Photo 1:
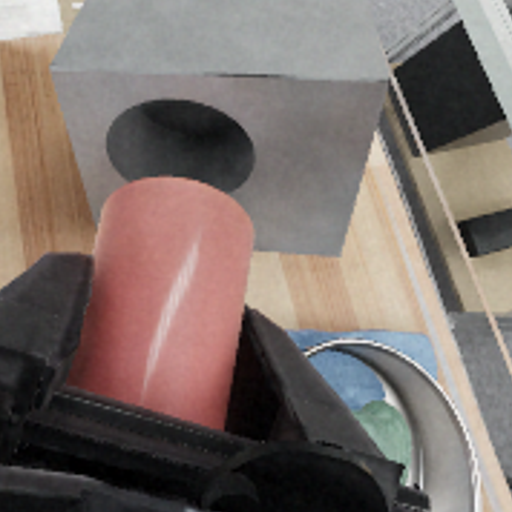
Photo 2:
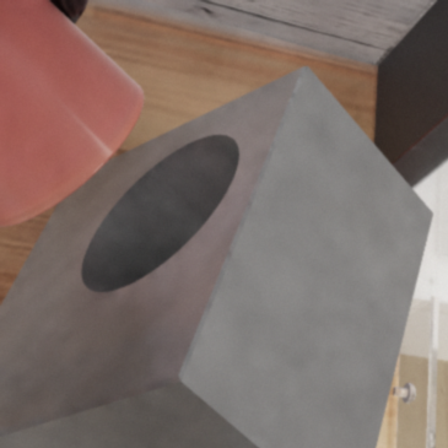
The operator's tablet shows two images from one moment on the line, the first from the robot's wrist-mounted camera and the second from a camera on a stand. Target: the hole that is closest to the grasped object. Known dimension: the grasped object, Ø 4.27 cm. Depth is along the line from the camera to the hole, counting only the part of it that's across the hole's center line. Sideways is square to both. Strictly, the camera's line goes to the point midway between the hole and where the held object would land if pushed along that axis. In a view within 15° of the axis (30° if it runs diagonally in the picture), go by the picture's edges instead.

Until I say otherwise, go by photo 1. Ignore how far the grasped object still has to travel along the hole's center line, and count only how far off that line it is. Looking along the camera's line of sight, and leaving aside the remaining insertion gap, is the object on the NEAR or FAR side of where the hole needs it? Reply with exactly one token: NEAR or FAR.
FAR
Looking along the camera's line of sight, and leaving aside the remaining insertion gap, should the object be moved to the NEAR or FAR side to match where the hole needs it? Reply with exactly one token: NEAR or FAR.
NEAR
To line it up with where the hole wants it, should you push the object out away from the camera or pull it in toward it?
Pull in
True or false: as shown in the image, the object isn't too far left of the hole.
True
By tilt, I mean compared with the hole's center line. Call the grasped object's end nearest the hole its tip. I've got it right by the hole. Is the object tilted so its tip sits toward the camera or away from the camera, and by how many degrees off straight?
Tip away from the camera, 4°
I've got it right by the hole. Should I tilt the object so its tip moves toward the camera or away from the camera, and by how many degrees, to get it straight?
Tip toward the camera, 4°
